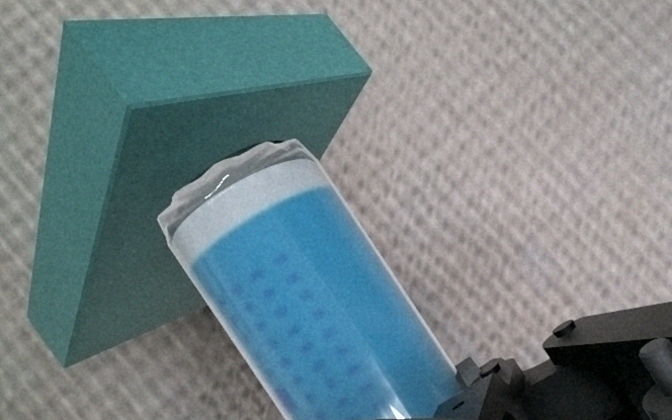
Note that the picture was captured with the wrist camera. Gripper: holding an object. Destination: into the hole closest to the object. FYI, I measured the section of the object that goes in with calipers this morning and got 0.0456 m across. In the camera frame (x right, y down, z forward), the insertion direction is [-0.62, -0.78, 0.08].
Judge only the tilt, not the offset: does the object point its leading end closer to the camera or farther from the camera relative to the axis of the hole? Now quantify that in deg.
closer, 8°
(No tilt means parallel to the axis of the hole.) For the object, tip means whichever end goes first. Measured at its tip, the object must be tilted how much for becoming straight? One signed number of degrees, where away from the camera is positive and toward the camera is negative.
+8°
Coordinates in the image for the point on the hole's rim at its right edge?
(298,151)
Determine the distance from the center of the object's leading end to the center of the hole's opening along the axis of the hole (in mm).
8.6 mm
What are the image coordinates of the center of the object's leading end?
(232,183)
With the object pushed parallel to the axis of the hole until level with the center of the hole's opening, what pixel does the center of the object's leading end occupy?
(214,159)
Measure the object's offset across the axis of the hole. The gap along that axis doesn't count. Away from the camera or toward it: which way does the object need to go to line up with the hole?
away
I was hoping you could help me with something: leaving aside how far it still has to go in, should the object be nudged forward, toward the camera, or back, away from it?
back
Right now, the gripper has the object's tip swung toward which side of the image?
Right
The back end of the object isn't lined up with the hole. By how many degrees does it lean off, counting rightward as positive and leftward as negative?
-4°
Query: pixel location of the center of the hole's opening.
(237,192)
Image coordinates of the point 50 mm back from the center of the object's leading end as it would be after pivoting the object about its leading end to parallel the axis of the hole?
(343,327)
